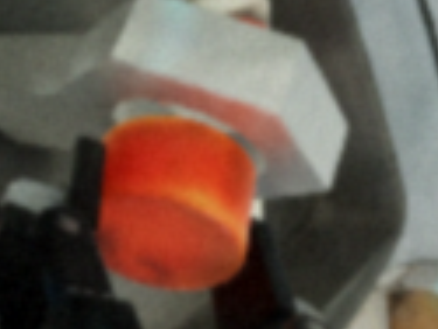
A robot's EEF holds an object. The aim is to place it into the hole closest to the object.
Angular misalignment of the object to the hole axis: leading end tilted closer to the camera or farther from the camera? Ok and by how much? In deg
Farther, 21°

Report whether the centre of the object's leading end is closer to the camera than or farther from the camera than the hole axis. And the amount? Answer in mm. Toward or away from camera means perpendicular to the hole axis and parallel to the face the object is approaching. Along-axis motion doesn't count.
Unclear from this view: probably between 5.0 mm closer and 7.0 mm farther. I'd look again from closer, or from another side.

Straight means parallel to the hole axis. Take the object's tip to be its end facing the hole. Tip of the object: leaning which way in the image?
Left

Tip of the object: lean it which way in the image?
Right

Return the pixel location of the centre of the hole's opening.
[188, 142]

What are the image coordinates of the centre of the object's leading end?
[176, 170]

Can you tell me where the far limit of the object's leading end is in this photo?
[162, 213]

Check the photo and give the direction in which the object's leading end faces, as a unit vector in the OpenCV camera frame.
[0.21, -0.76, 0.62]

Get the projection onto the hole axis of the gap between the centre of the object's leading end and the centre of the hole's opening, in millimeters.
9.0 mm

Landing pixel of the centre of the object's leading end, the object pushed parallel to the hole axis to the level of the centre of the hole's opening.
[187, 141]
